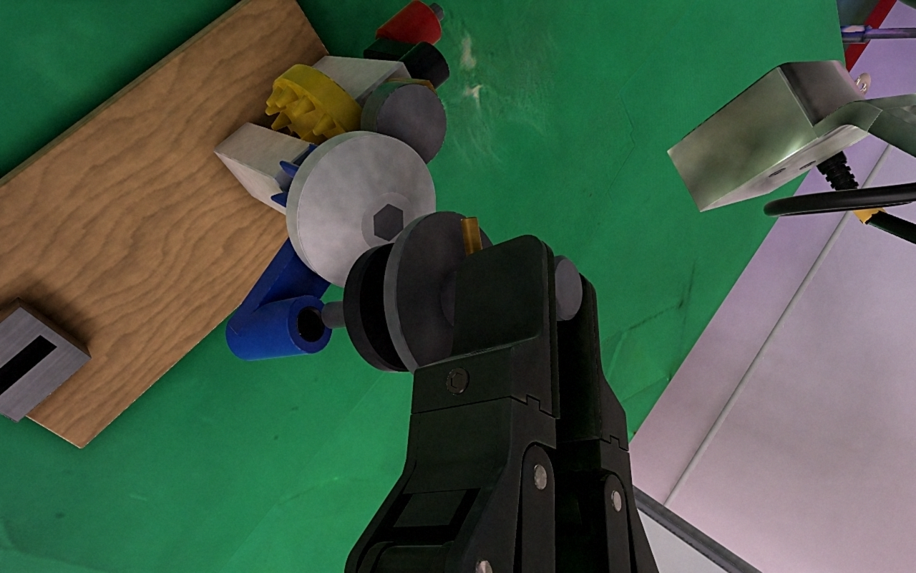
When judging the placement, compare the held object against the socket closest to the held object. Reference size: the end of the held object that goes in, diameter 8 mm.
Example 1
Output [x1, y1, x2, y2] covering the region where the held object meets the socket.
[260, 240, 400, 380]
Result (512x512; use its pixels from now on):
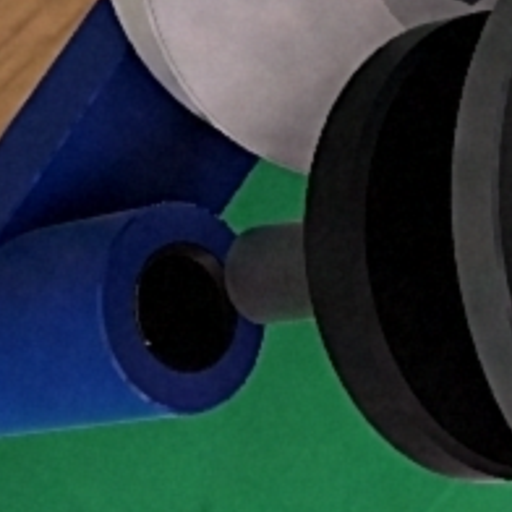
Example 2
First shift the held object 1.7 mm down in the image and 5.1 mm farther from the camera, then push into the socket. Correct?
Not yet. That move goes the wrong way. Swing the held object's rear end 2° farther from the camera, pivoting on its leading end. Move the held object 1.7 mm down in the image and 5.1 mm closer to the camera. Then guide it straight in.
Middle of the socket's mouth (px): (186, 306)
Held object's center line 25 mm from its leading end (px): (476, 249)
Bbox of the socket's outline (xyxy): [141, 252, 228, 361]
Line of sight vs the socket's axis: 39°
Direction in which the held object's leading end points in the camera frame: [-0.77, 0.11, 0.62]
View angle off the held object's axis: 39°
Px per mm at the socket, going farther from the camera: 10.0
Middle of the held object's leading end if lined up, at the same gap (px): (211, 303)
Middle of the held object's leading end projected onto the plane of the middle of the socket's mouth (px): (232, 279)
